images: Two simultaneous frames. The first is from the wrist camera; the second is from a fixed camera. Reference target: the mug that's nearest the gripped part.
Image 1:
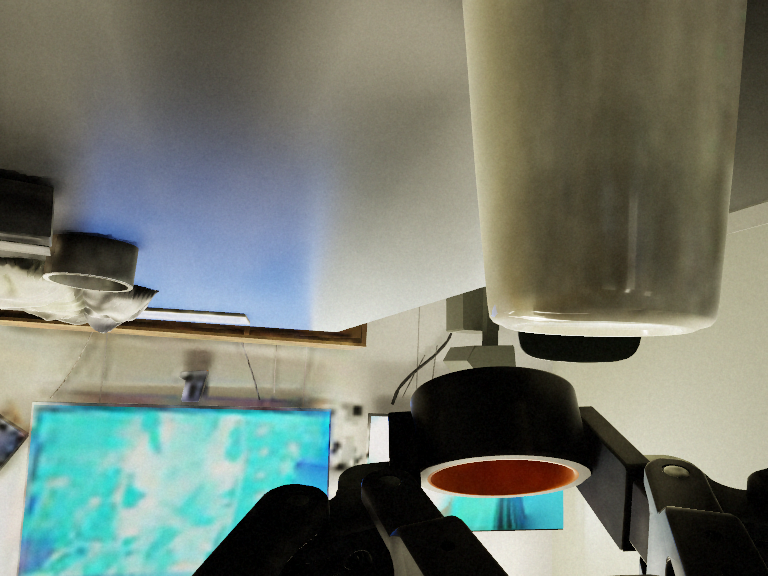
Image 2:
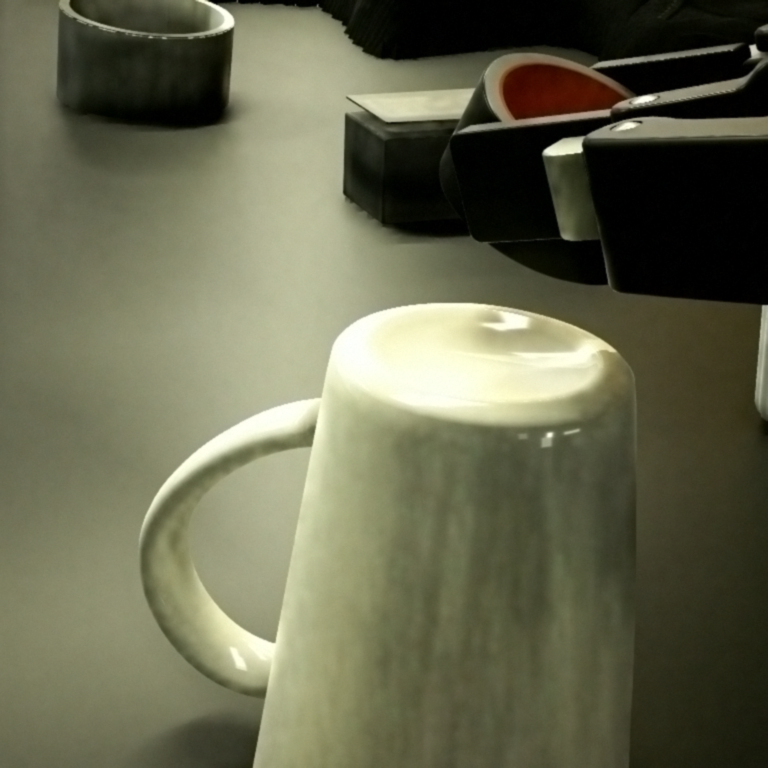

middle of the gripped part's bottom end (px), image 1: [491, 398]
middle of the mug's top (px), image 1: [595, 329]
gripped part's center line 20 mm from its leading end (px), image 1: [497, 468]
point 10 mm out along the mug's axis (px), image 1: [595, 365]
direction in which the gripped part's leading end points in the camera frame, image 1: [0.01, -0.84, 0.54]
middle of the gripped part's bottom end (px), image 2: [541, 210]
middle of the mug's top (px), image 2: [484, 350]
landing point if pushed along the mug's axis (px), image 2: [529, 305]
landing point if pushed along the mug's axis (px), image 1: [492, 326]
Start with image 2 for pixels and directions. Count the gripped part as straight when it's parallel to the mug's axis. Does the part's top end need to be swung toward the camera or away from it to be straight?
The top end needs to be swung away from the camera.
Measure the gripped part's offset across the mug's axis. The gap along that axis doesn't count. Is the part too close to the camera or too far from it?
Too far
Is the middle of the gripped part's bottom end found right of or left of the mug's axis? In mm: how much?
right, 8.1 mm
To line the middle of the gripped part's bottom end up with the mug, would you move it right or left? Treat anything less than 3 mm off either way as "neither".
left
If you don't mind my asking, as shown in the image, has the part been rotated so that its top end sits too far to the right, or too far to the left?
Its top end sits 20° too far to the right.
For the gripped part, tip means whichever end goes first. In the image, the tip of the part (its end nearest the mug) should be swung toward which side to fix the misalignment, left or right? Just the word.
right
